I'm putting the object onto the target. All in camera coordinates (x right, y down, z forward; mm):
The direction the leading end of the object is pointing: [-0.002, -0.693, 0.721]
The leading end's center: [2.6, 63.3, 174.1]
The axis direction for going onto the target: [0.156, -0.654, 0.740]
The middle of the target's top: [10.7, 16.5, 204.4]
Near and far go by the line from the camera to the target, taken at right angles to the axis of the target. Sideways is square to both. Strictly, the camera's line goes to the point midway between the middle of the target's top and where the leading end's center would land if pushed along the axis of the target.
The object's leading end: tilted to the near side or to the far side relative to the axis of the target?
near side
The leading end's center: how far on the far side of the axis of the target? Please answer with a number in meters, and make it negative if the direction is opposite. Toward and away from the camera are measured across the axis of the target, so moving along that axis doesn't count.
0.015
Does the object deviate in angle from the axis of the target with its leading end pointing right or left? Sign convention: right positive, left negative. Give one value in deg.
-9
